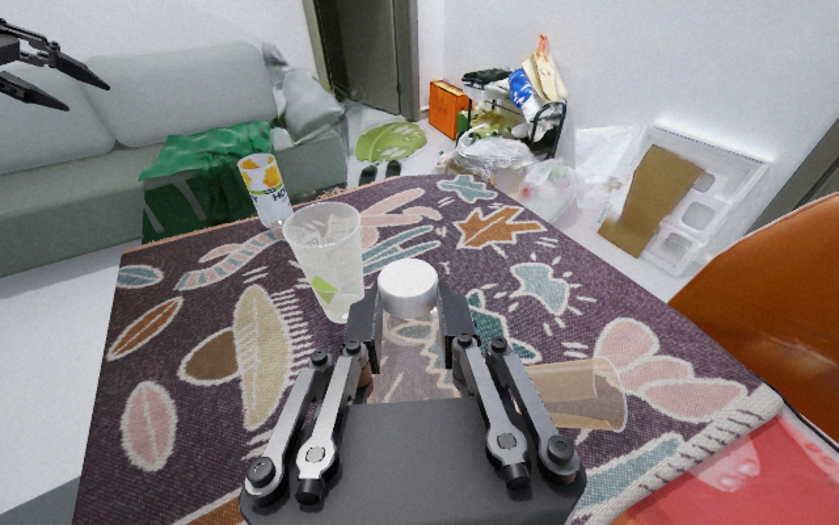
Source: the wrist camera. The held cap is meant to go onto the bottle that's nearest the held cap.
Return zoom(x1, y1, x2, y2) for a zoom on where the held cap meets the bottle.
zoom(340, 220, 480, 360)
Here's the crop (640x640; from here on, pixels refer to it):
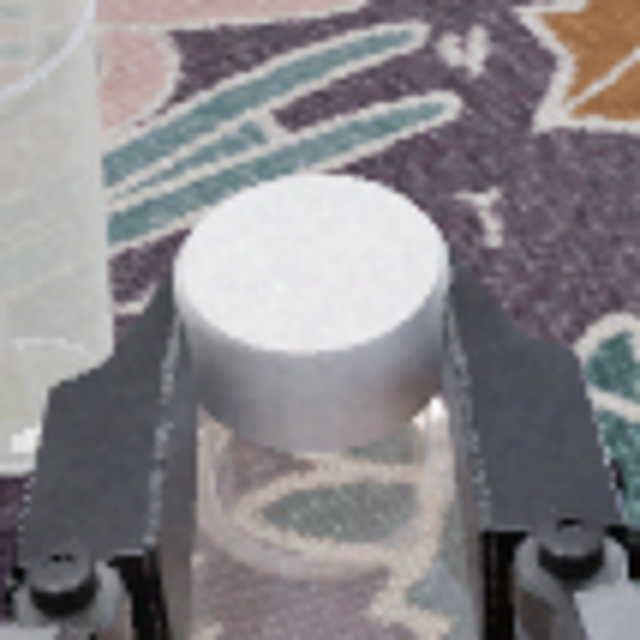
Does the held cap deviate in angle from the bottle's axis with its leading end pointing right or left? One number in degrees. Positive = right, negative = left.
0
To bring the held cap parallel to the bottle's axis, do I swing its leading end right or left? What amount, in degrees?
0°
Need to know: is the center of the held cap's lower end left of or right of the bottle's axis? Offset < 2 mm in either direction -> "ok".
ok
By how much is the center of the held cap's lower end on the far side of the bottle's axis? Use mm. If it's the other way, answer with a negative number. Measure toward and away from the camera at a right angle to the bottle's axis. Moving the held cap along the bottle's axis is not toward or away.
-0.3
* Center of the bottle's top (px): x=321, y=448
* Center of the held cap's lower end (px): x=318, y=350
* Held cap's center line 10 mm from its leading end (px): x=313, y=291
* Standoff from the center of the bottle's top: 19.5 mm
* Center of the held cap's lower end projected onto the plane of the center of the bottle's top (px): x=325, y=450
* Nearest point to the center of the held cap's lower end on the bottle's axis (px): x=314, y=349
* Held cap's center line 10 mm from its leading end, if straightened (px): x=314, y=294
